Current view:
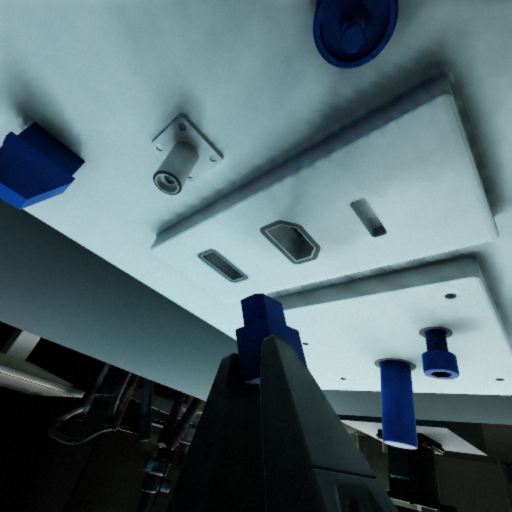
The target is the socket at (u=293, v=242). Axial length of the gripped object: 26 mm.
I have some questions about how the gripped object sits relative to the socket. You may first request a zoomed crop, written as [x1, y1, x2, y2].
[190, 190, 380, 380]
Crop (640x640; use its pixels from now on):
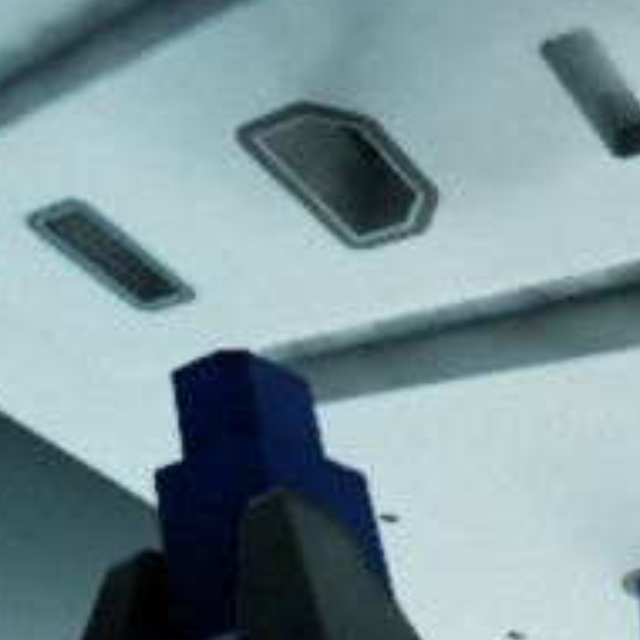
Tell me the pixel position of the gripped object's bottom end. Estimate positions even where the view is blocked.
[247, 379]
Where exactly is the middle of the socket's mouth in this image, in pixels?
[347, 177]
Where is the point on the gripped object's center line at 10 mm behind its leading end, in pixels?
[264, 470]
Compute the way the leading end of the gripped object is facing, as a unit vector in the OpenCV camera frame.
[-0.15, -0.82, 0.55]
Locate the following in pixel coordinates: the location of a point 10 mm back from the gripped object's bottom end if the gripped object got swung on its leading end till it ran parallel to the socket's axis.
[227, 467]
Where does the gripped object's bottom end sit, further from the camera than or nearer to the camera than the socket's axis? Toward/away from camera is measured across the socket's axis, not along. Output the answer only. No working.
Further
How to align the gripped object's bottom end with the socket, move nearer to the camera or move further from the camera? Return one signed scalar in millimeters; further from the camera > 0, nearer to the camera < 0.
-13
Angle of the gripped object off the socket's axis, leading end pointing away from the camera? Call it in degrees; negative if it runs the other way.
-1.9
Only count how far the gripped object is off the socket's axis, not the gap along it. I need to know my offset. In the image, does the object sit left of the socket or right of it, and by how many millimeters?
Left of it, 6 mm
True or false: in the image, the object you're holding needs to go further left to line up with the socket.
False
